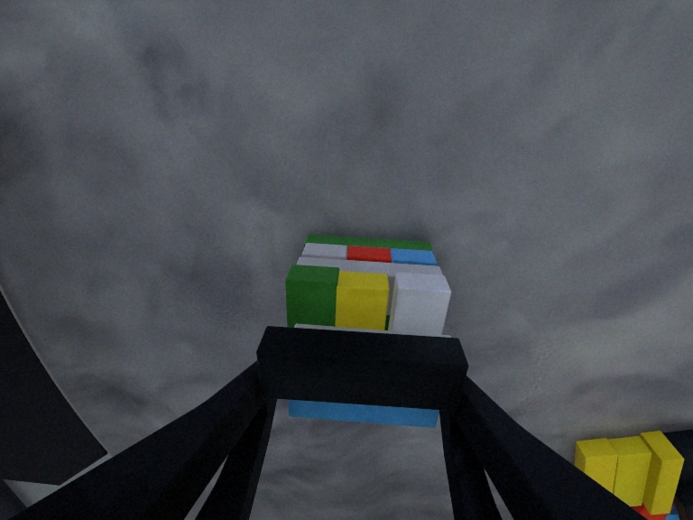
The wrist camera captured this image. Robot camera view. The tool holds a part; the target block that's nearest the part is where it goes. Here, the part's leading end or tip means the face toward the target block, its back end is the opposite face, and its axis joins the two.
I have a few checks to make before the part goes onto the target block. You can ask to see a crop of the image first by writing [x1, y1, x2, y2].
[220, 210, 490, 480]
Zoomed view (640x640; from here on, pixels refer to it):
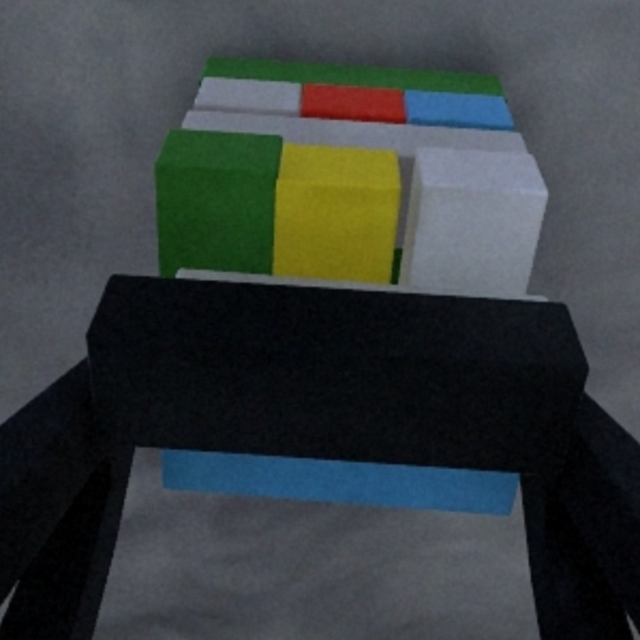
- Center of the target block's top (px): [335, 233]
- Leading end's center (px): [332, 340]
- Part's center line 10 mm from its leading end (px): [331, 408]
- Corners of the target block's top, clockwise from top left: [274, 178], [404, 187], [392, 284], [270, 276]
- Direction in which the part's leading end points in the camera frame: [0.05, -0.46, 0.89]
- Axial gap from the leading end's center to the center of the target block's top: 17.1 mm
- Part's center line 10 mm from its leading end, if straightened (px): [331, 408]
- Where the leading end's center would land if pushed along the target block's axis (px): [334, 251]
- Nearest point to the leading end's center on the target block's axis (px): [333, 321]
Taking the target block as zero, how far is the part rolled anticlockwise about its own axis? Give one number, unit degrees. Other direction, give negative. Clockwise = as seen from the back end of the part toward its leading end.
+1
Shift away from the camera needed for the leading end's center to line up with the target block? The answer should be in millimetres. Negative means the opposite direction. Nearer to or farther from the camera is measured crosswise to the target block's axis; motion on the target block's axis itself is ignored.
-3.0
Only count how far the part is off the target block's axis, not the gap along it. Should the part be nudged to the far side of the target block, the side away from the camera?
No
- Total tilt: 0 degrees
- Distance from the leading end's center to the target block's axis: 3.0 mm
